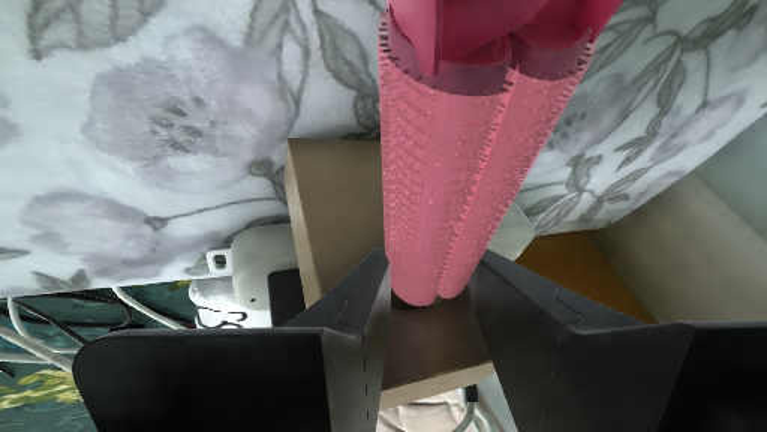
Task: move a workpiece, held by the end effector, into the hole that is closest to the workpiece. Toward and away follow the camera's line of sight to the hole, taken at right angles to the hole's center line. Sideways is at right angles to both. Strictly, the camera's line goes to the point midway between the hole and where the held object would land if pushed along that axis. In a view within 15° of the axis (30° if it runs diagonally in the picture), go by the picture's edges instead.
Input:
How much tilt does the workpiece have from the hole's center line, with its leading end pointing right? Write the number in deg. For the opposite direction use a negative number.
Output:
7

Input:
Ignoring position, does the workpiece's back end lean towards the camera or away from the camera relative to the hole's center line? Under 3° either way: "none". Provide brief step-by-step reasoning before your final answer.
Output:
If it were straight, the workpiece would be seen about 41° from end-on
It's seen about 22° from end-on
Its back end leans 41 - 22 = 19° towards the camera, so its leading end points away from the camera
Answer: Towards
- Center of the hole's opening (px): (405, 274)
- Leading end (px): (426, 268)
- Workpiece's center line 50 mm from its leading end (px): (447, 179)
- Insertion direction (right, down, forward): [-0.26, 0.67, 0.70]
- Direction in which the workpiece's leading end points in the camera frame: [0.02, 0.50, 0.86]
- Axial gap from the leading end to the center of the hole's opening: 6.0 mm
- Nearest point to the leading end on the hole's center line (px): (411, 264)
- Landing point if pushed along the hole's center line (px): (420, 278)
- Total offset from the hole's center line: 5.3 mm
